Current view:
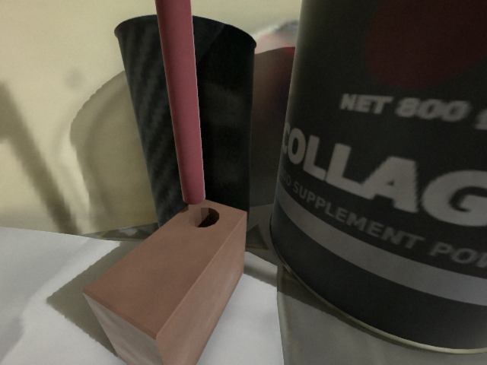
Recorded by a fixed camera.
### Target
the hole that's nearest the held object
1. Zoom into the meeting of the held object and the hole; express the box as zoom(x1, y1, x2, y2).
zoom(130, 130, 250, 250)
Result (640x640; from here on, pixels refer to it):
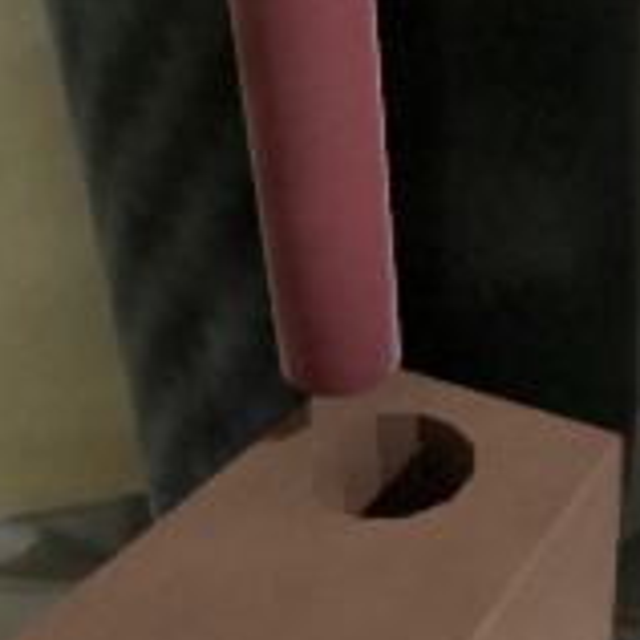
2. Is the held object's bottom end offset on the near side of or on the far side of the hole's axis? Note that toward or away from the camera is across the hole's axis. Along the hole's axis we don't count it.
far side
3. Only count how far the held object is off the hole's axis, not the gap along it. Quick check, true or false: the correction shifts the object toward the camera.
True
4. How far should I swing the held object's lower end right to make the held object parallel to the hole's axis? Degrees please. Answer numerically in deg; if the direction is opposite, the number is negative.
-1
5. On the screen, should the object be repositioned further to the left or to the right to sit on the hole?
It should be repositioned further to the right.
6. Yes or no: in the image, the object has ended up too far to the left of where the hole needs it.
Yes
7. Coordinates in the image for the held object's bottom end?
(342, 373)
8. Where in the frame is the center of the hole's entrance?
(390, 462)
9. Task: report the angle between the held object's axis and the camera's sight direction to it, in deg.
56 degrees
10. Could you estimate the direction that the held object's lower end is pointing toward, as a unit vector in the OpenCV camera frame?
[-0.03, 0.87, 0.49]
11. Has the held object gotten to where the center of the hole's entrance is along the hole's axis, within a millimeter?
no
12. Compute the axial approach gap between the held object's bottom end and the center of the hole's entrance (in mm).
6.7 mm
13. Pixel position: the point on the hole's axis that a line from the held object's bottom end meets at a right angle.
(385, 390)
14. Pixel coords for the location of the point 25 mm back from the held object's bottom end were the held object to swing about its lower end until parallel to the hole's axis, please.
(312, 48)
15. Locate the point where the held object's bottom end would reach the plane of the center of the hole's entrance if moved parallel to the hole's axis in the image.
(349, 444)
